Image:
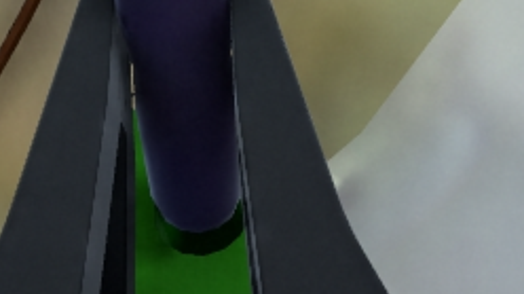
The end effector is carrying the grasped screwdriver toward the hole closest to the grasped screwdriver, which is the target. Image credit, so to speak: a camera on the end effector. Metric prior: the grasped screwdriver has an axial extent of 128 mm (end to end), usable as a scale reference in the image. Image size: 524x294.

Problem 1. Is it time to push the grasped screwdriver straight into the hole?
No. Swing the grasped screwdriver's rear end 6 degrees left and 4 degrees closer to the camera, pivoting on its leading end. Then push it straight in.
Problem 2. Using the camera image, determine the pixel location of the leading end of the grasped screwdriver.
(198, 201)
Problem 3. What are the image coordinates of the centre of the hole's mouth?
(200, 209)
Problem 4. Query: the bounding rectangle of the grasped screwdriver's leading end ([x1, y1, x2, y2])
[157, 166, 238, 237]
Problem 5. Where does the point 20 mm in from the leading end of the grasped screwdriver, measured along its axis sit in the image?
(188, 118)
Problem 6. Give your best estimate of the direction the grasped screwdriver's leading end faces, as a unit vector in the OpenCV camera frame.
[0.11, 0.63, 0.77]
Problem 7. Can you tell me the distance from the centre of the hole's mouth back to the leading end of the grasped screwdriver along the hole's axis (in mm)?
3.2
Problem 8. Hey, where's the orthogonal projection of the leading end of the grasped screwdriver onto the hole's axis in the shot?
(197, 200)
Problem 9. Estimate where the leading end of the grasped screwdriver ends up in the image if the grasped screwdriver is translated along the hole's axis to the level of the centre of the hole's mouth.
(201, 210)
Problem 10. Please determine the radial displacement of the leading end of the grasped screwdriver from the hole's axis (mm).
0.2
